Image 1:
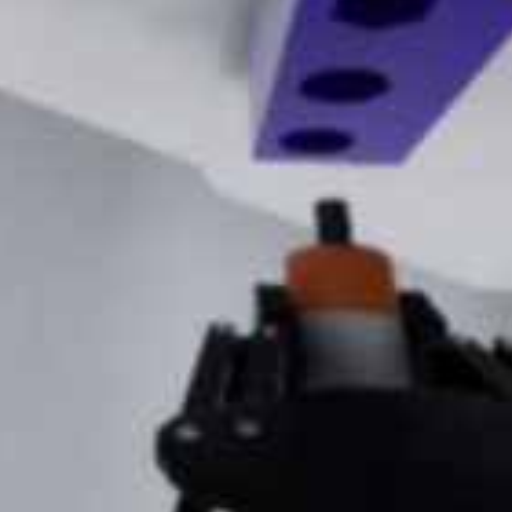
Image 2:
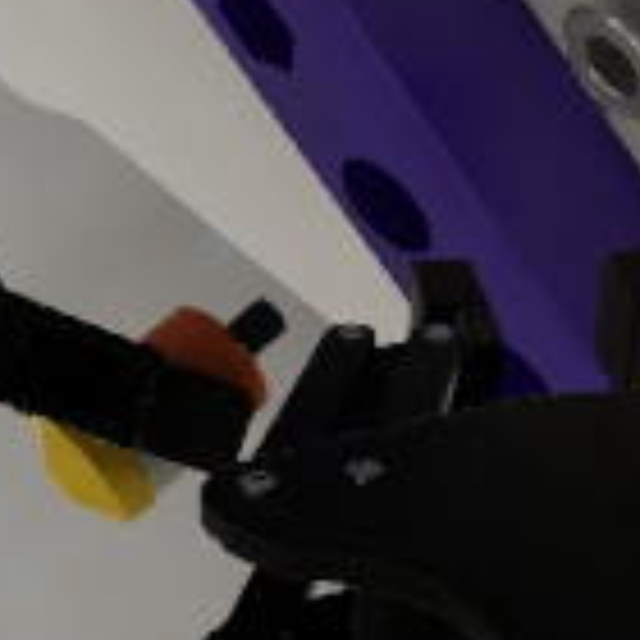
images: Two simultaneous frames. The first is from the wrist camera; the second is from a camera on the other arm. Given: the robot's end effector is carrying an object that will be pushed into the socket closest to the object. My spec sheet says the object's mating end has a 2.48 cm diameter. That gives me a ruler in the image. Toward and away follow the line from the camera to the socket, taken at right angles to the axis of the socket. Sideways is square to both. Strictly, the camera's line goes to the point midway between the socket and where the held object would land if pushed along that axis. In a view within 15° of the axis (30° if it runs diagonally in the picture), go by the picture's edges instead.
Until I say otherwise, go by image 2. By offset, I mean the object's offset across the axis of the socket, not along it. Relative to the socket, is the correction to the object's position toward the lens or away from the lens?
Toward the lens
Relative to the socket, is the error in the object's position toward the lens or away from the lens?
Away from the lens
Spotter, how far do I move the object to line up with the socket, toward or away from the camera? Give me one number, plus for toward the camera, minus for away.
+7 mm
